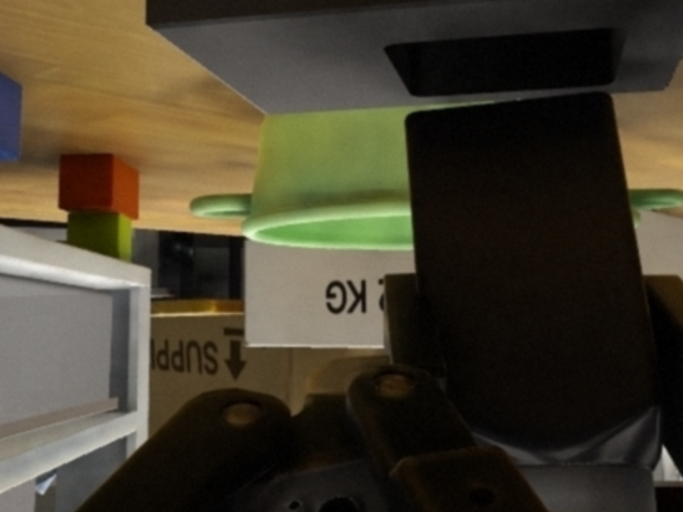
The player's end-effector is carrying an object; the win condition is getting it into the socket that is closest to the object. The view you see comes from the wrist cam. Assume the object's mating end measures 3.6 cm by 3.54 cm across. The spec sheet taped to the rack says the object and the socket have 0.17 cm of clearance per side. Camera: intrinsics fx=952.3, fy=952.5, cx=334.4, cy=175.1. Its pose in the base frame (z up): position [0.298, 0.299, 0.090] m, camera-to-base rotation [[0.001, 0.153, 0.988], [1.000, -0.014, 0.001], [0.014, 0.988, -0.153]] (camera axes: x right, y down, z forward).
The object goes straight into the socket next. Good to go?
No. Tilt the object's back end 3° left and 15° to the far side, pivoting on its leading end. Move the object 9 mm to the near side. Then guide it straight in.

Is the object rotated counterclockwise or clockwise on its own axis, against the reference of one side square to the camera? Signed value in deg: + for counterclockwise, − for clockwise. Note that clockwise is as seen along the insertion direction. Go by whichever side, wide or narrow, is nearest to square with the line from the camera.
1

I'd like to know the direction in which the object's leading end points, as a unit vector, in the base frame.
[0.26, 0.00, -0.97]

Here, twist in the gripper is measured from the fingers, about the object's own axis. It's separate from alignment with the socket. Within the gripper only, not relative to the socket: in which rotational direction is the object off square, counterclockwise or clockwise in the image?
Counterclockwise

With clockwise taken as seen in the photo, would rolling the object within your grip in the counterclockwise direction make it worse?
Yes

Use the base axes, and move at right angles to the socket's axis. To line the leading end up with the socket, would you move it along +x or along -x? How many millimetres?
9 mm -x

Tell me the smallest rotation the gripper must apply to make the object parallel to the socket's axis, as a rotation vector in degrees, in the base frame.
[0, 15, 0]

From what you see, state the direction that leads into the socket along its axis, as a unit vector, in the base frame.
[0.00, 0.00, -1.00]
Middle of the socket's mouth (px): [506, 66]
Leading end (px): [510, 143]
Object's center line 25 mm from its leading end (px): [522, 271]
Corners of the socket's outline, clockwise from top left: [380, 44], [630, 25], [612, 85], [412, 98]
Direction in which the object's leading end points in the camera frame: [-0.01, -0.91, 0.40]
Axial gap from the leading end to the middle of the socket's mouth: 12 mm
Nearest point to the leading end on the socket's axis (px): [509, 134]
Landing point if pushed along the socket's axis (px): [507, 78]
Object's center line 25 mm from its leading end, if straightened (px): [516, 278]
